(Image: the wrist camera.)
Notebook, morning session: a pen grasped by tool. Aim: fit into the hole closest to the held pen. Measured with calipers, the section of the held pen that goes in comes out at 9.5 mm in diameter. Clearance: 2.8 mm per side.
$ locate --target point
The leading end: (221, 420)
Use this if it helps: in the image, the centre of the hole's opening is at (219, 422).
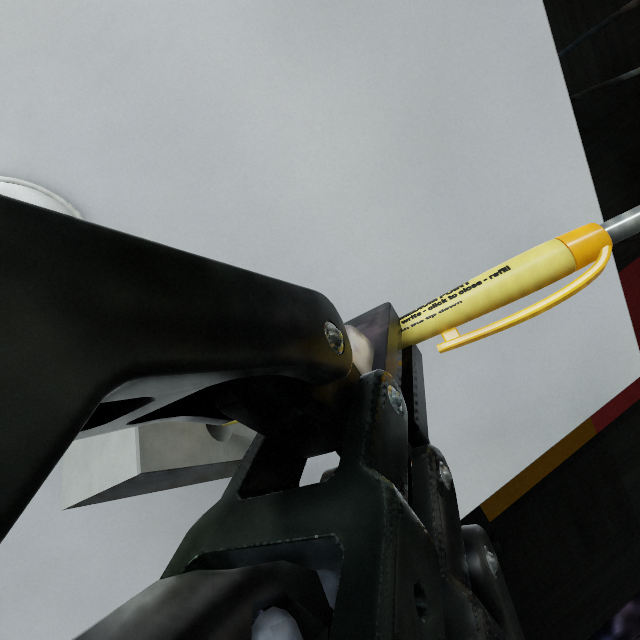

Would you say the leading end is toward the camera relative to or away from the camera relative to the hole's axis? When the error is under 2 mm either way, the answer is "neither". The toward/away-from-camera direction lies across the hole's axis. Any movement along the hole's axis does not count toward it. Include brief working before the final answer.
Leading end at (221, 420), hole at (219, 422)
Gap along the axis ≈ 4.8 mm
Pushed straight in, it lands at (212, 425)
Its miss has a component of 7.8 px toward the camera
Scale that way ≈ 1.84 px/mm
Offset = 7.8 / 1.84 = 4.2 mm
=> toward

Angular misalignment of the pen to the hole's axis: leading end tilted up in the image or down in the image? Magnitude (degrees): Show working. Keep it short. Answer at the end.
Leading end at (221, 420)
50 mm back along its center line: (335, 366)
If it were straight, that would be at (335, 365)
The difference has a component of 0.0 px up in the image
At about 3.09 px/mm, that's 0.0 / 3.09 = 0.0 mm
Its rear end leans asin(0.0 / 50) = 0° that way
=> 0°

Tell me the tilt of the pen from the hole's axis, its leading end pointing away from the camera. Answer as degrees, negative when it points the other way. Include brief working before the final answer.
If it were straight, the pen would be seen about 50° from end-on
It's seen about 49° from end-on
Its rear end leans 50 - 49 = 1° toward the camera, so its leading end points away from the camera
=> 1

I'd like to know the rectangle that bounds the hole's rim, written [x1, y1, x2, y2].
[204, 403, 233, 441]

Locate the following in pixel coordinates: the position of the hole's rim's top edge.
(212, 404)

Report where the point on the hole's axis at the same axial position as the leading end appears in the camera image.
(228, 417)

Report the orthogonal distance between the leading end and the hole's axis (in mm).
4.3
